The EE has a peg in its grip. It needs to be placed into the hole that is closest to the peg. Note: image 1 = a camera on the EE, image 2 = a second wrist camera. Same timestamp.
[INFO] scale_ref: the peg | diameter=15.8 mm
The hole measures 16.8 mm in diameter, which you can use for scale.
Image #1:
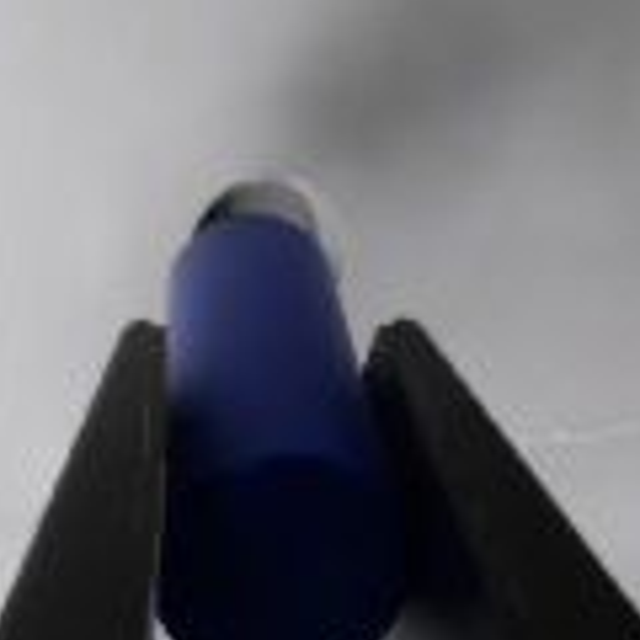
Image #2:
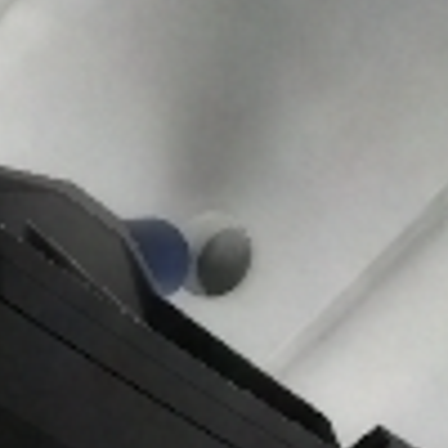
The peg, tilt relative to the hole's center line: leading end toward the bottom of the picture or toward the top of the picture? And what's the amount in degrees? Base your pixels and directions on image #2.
Unclear from this view: probably between 40.0 degrees up and 7.0 degrees up. A closer look or another angle would help.

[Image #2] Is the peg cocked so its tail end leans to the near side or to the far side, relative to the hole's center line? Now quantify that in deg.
Hard to tell from this view: probably between 29.0 degrees to the near side and 4.0 degrees to the far side. I'd look again from closer, or from another side.

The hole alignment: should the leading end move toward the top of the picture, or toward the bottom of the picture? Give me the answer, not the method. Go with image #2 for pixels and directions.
up

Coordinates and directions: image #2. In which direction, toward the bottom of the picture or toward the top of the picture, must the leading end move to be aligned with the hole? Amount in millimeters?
5.1 mm up

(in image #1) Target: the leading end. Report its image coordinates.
(250, 291)

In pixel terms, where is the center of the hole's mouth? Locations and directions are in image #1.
(268, 255)

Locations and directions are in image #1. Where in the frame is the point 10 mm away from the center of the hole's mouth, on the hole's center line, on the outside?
(286, 267)

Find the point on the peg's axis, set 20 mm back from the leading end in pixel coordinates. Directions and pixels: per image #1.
(261, 379)

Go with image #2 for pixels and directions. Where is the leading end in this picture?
(151, 259)

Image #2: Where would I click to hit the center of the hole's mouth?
(210, 255)

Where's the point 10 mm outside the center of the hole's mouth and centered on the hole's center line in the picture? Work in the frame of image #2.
(191, 246)

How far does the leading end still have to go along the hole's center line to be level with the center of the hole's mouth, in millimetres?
19.7 mm

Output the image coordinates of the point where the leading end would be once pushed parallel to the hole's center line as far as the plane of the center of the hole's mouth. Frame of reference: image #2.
(192, 275)

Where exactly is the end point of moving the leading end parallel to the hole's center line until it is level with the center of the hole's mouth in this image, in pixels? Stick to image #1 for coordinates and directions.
(219, 264)

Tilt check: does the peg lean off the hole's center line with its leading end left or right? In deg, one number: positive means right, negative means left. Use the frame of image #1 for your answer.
7.3

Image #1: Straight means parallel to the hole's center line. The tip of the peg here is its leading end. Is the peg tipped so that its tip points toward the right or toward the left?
Its tip points toward the right.
